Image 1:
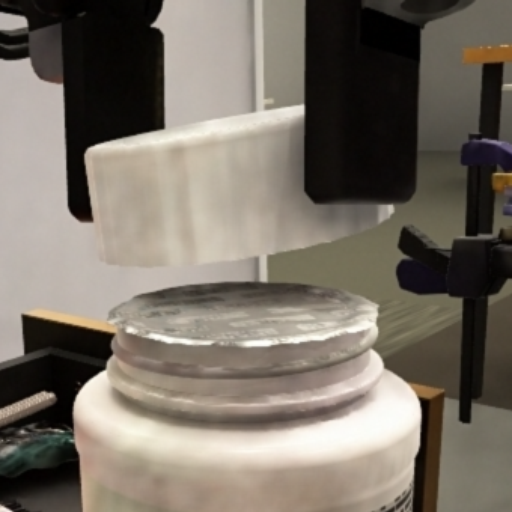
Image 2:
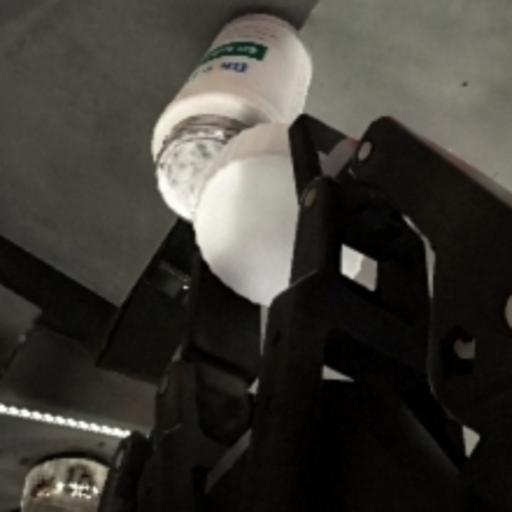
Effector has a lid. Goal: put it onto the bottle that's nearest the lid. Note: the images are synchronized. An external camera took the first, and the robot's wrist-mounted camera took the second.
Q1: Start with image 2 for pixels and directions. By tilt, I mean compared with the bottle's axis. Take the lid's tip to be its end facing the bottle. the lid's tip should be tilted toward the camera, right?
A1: yes
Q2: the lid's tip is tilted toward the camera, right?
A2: no
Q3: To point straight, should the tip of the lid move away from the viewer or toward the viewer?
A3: toward
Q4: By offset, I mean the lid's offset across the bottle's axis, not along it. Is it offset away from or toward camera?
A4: Toward
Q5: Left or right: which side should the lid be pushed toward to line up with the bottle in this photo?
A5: left
